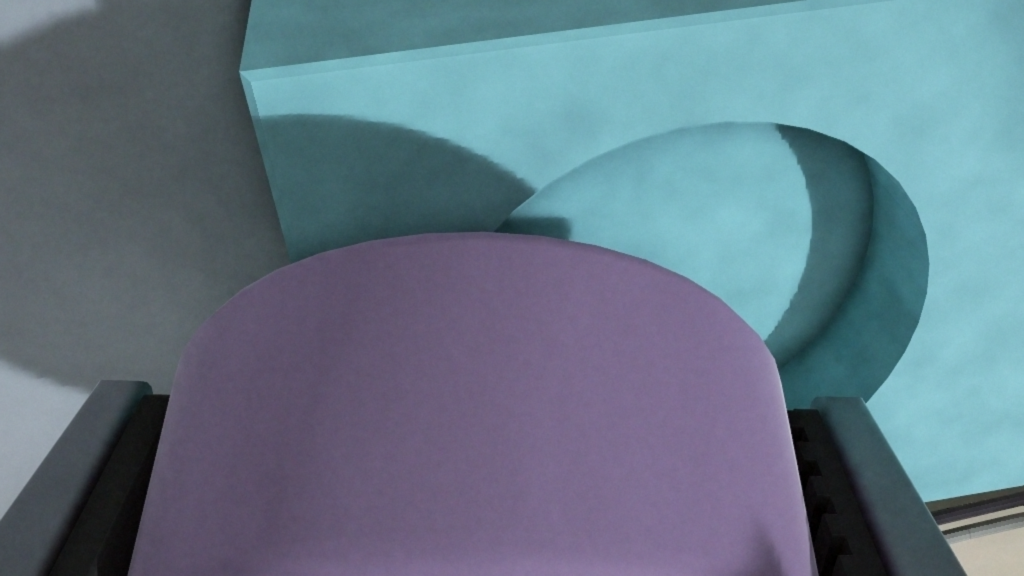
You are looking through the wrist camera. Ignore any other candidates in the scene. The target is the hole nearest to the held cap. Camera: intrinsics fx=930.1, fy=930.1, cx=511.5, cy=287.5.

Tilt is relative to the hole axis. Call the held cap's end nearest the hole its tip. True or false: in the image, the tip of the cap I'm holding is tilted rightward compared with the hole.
True
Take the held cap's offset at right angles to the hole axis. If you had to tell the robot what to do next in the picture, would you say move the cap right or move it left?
I'd say move it right.
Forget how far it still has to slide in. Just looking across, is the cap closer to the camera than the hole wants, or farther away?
closer
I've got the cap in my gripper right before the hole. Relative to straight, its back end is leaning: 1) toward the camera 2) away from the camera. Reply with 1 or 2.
2
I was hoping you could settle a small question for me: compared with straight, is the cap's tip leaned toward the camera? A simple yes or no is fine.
Yes
